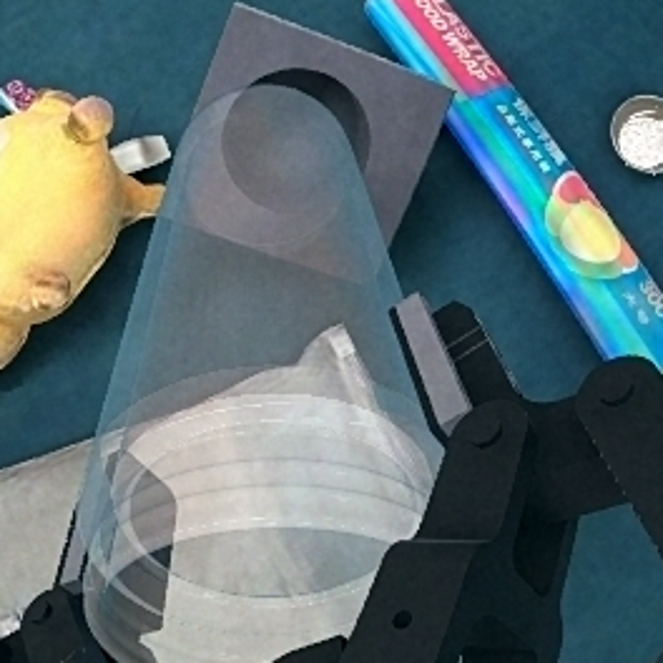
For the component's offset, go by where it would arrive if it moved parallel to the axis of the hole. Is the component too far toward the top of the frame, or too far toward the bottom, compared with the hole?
Too far toward the top
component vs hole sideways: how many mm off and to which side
16.3 mm, left
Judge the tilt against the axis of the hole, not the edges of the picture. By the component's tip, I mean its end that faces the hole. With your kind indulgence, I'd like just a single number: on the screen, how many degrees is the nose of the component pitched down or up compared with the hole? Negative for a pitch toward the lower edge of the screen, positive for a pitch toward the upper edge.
+7°
